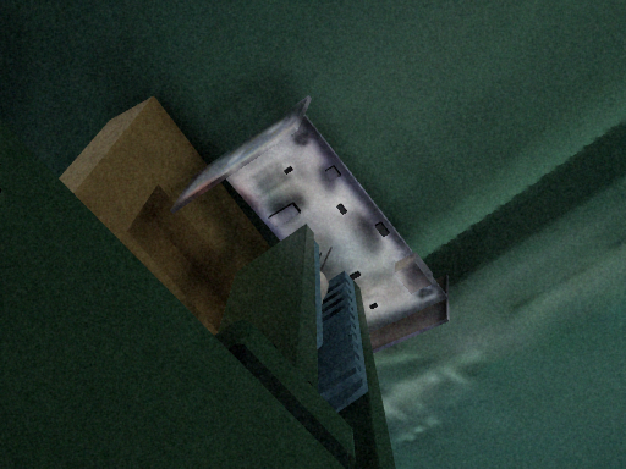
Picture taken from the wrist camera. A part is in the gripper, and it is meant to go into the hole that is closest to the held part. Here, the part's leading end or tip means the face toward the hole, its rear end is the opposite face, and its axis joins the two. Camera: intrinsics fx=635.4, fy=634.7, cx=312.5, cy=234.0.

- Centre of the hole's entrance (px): x=218, y=293
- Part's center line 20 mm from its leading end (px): x=312, y=248
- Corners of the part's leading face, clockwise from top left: x=194, y=174, x=334, y=329, x=324, y=374, x=169, y=210
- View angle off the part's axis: 57°
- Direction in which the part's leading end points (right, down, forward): [-0.78, 0.44, 0.45]
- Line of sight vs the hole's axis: 53°
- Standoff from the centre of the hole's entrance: 13.1 mm
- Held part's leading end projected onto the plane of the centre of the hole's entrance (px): x=227, y=288
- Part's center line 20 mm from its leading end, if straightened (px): x=316, y=257
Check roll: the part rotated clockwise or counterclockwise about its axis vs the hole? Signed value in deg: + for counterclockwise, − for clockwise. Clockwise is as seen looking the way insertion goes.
-4
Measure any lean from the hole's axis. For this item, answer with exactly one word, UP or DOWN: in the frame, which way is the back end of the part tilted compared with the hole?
UP
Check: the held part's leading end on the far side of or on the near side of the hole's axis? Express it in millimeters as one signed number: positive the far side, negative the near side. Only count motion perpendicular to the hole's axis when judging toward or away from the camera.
+5.0
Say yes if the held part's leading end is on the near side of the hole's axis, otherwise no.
No
